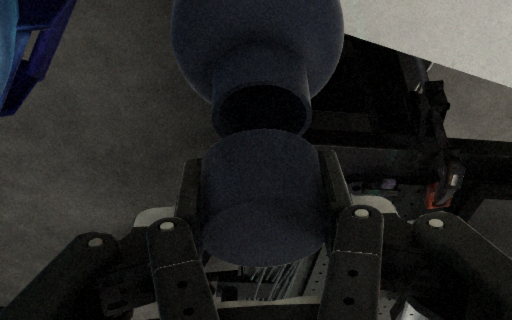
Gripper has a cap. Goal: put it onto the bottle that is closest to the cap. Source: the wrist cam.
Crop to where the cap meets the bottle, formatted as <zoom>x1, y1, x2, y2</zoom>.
<zoom>140, 10, 420, 290</zoom>
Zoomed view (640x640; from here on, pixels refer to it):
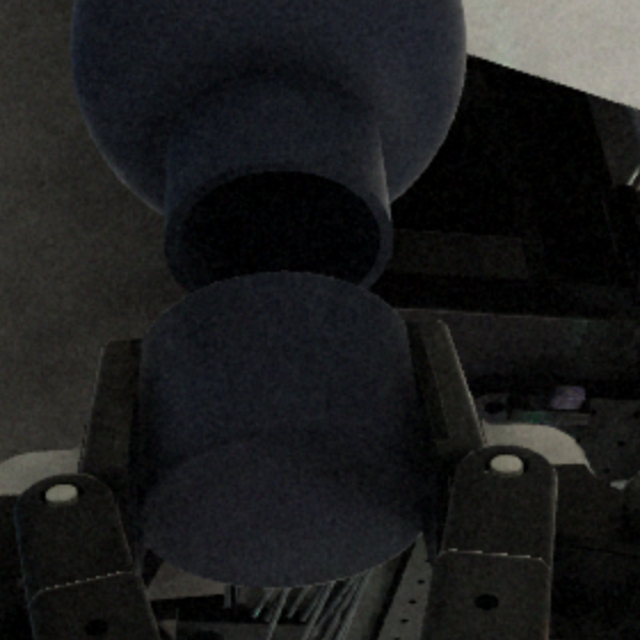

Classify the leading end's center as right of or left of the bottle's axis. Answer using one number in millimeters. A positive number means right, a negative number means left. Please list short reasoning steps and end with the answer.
Leading end at [275, 361], bottle at [278, 247]
Gap along the axis ≈ 17.8 mm
Pushed straight on, it lands at [271, 276]
Its miss has a component of 9.0 px left
Scale that way ≈ 6.21 px/mm
Offset = 9.0 / 6.21 = 1.4 mm
=> -1.4

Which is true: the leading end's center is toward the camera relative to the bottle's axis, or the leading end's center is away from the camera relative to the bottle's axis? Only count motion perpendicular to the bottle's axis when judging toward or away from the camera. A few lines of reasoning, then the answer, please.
Leading end at [275, 361], bottle at [278, 247]
Gap along the axis ≈ 17.8 mm
Pushed straight on, it lands at [271, 276]
Its miss has a component of 28.9 px away from the camera
Scale that way ≈ 4.3 px/mm
Offset = 28.9 / 4.3 = 6.7 mm
=> Away

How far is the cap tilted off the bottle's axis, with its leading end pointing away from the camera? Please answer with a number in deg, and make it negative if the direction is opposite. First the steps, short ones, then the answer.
If it were straight, the cap would be seen about 51° from end-on
It's seen about 52° from end-on
Its tail end leans 52 - 51 = 1° away from the camera, so its leading end points toward the camera
=> -1
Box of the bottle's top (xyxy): [163, 160, 392, 322]
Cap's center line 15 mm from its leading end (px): [280, 441]
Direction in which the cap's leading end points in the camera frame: [-0.05, -0.77, 0.63]
